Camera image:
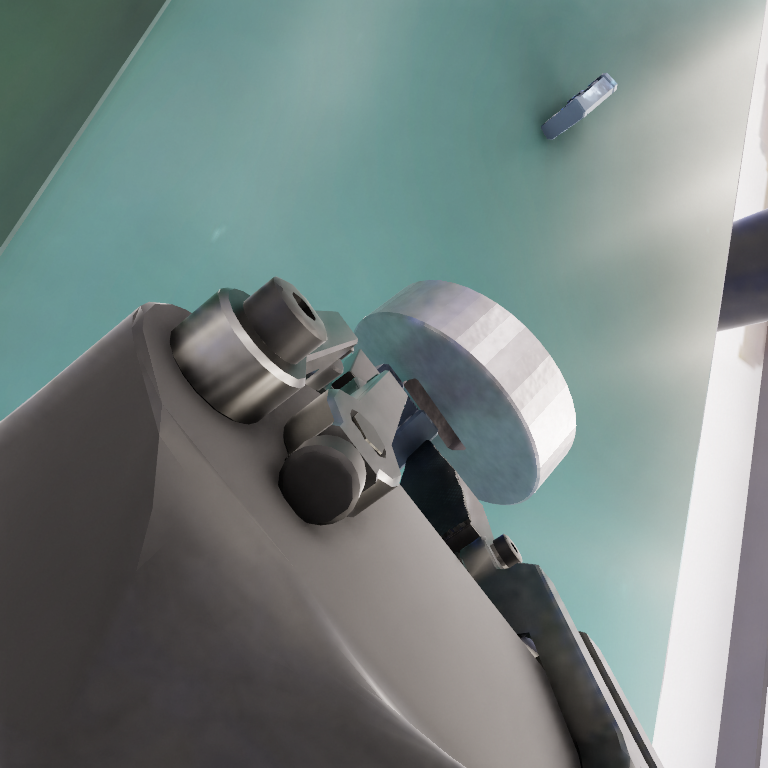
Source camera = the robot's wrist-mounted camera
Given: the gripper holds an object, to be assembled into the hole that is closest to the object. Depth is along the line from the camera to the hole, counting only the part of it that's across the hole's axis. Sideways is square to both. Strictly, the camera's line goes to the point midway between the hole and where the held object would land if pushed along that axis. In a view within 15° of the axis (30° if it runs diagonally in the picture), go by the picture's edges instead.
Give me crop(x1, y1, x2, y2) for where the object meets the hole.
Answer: crop(320, 250, 540, 470)
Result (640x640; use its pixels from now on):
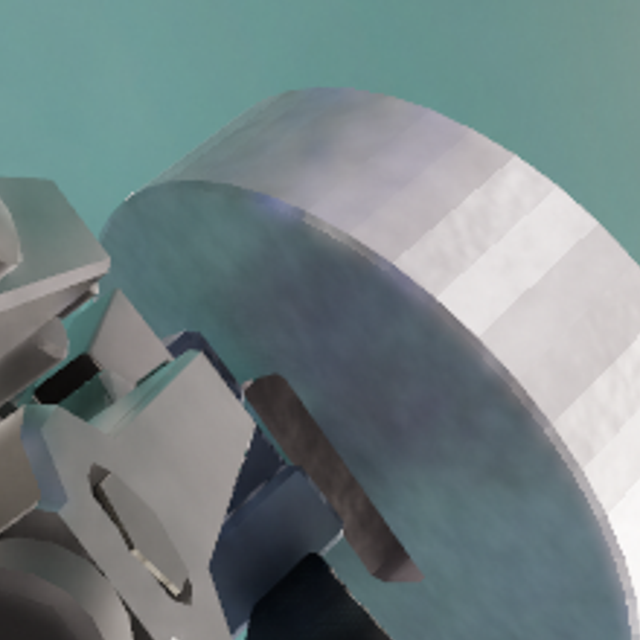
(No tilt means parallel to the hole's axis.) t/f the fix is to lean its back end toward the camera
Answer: true
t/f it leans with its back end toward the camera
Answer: false
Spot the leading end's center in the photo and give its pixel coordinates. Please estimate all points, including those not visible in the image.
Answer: (259, 430)
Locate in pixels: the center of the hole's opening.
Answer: (330, 481)
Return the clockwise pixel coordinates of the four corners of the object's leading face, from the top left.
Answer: (166, 332), (196, 323), (353, 530), (316, 528)
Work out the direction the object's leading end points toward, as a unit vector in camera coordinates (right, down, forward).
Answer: [0.72, -0.62, 0.31]
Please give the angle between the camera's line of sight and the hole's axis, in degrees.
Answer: 63°
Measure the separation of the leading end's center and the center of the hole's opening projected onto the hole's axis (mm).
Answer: 4.0 mm
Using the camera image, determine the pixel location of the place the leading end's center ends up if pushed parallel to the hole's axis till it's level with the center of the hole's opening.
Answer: (281, 409)
